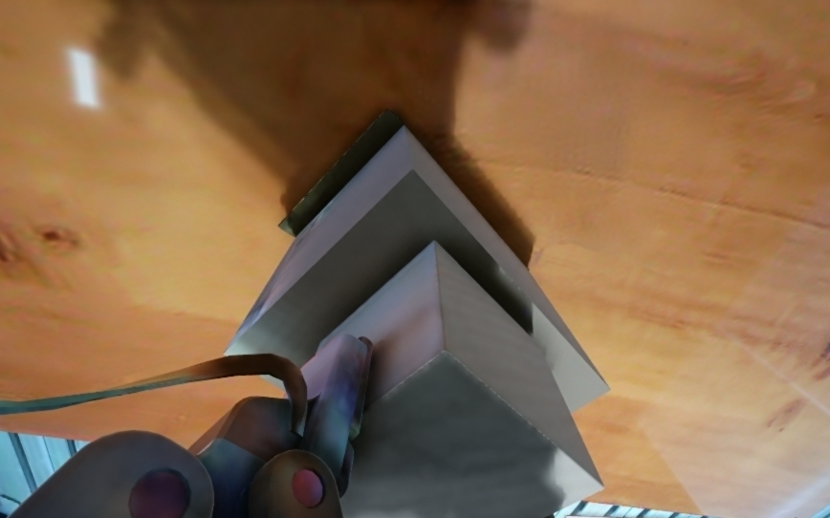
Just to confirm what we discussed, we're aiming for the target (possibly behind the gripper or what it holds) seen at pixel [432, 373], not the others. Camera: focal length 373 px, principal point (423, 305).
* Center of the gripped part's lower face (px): (430, 343)
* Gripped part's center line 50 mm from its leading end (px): (434, 457)
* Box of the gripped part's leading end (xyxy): [319, 239, 539, 421]
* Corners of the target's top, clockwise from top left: (221, 354), (412, 166), (612, 390), (442, 490)
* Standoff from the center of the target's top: 5.1 mm
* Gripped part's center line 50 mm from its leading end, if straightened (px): (445, 459)
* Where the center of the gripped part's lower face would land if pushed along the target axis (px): (429, 335)
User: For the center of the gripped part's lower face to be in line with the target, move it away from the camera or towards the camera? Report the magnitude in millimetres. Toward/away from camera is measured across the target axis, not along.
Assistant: Away, 19.4 mm
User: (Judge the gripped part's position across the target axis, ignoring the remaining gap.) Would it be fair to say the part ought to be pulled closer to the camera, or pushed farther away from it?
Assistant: pushed
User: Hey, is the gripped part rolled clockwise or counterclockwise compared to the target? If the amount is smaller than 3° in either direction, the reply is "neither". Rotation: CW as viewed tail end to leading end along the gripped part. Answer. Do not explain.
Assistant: neither
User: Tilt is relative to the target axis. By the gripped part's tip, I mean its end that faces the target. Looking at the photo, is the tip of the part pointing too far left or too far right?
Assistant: It's pointing too far right.
